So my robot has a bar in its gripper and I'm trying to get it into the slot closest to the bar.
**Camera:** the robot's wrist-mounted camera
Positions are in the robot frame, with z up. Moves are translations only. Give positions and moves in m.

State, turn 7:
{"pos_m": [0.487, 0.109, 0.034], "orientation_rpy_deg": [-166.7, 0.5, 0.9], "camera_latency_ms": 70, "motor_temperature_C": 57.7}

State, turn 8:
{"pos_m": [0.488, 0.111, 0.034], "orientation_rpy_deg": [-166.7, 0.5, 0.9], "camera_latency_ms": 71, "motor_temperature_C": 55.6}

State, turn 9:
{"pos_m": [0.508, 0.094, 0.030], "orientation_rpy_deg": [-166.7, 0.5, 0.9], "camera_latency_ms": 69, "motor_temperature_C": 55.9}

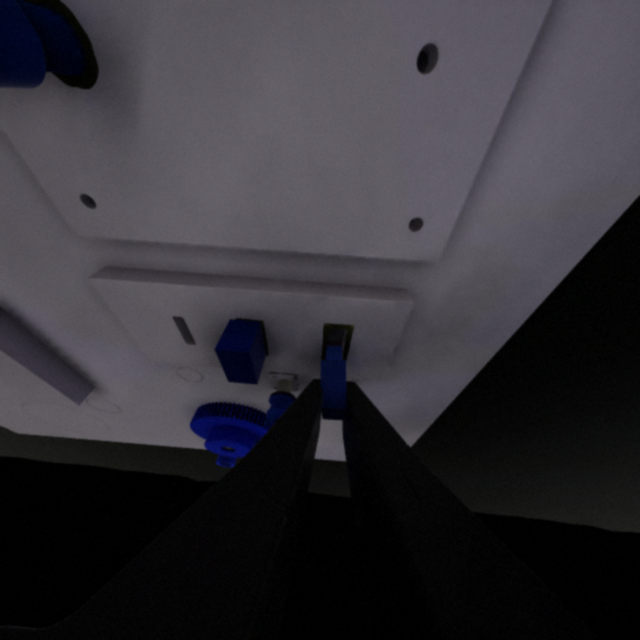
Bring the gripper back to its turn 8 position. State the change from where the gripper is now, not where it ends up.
[-0.020, 0.017, 0.004]

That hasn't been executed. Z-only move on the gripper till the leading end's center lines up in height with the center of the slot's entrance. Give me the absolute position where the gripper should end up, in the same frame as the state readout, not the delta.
[0.508, 0.094, 0.030]

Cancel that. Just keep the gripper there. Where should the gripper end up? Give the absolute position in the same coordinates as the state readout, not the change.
[0.508, 0.094, 0.030]
